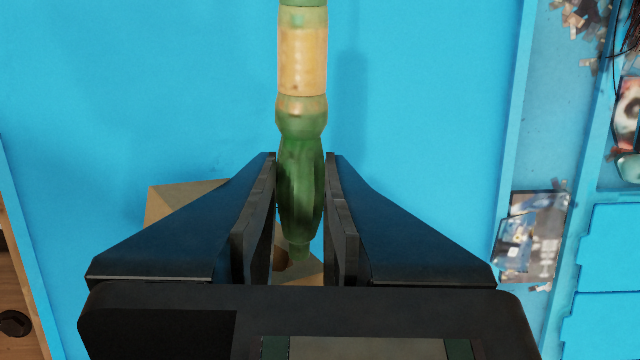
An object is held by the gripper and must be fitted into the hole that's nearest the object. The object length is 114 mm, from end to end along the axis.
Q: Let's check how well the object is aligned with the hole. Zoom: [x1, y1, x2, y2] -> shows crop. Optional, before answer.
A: [160, 0, 520, 360]
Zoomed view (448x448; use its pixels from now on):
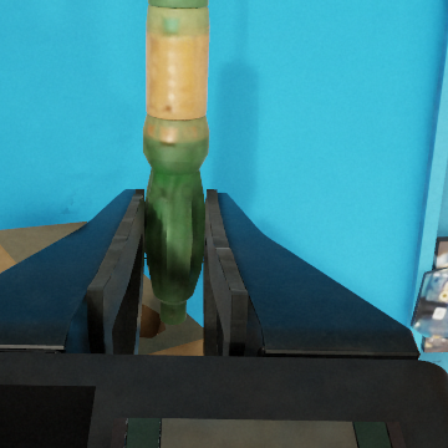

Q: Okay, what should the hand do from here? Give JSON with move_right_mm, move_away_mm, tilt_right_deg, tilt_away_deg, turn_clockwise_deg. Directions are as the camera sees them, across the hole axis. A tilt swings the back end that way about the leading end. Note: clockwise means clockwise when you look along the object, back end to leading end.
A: {"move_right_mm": -9.6, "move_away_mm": 13.5, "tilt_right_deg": 13, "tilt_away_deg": 0, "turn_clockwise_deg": 0}
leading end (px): (172, 318)
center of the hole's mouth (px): (135, 319)
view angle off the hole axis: 56.9°
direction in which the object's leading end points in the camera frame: [-0.03, 0.92, 0.40]
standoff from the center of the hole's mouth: 11.9 mm
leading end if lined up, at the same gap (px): (145, 284)
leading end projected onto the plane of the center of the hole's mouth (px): (162, 355)
